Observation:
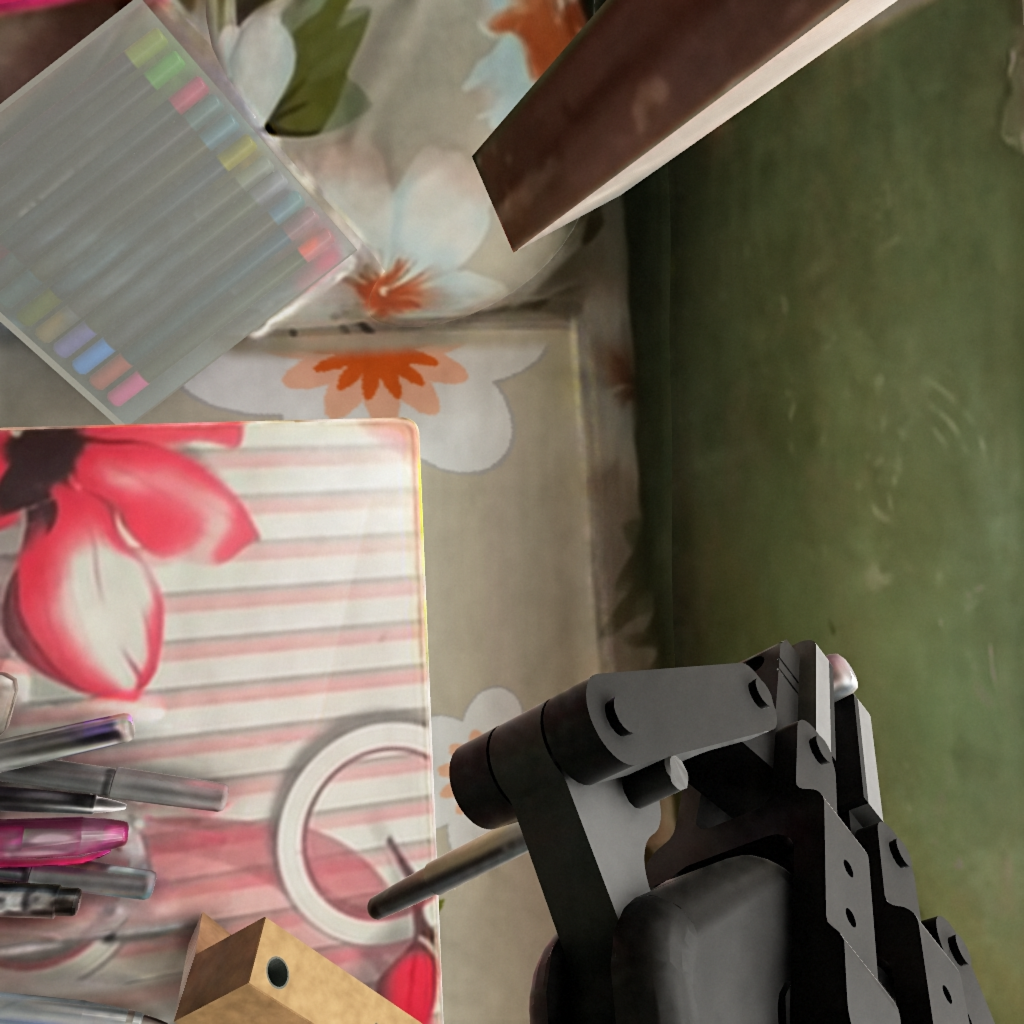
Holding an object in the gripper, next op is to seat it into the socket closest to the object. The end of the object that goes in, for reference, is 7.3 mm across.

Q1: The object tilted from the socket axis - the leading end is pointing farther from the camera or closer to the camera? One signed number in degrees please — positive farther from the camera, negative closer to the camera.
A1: 7

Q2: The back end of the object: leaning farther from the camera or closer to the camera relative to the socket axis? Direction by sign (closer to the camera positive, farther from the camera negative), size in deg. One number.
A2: 7

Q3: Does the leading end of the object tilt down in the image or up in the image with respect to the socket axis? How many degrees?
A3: Up, 1°

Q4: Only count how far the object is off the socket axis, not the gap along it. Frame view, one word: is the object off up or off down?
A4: up

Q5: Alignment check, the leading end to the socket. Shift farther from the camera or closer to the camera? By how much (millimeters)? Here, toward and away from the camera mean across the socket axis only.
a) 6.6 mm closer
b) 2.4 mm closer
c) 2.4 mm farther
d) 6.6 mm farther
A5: a

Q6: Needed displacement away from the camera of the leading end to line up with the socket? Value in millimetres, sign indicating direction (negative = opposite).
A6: -6.6
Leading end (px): (373, 909)
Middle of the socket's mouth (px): (277, 972)
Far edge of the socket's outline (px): (286, 967)
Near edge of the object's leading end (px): (365, 913)
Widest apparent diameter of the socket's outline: 29 px
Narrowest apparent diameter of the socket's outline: 19 px
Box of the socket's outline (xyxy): [267, 958, 287, 986]
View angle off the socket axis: 47°
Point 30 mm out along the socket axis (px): (351, 934)
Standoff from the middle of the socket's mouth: 34.9 mm
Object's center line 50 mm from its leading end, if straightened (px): (507, 839)
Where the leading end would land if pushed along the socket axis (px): (288, 954)
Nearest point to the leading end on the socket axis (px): (364, 927)
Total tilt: 7°
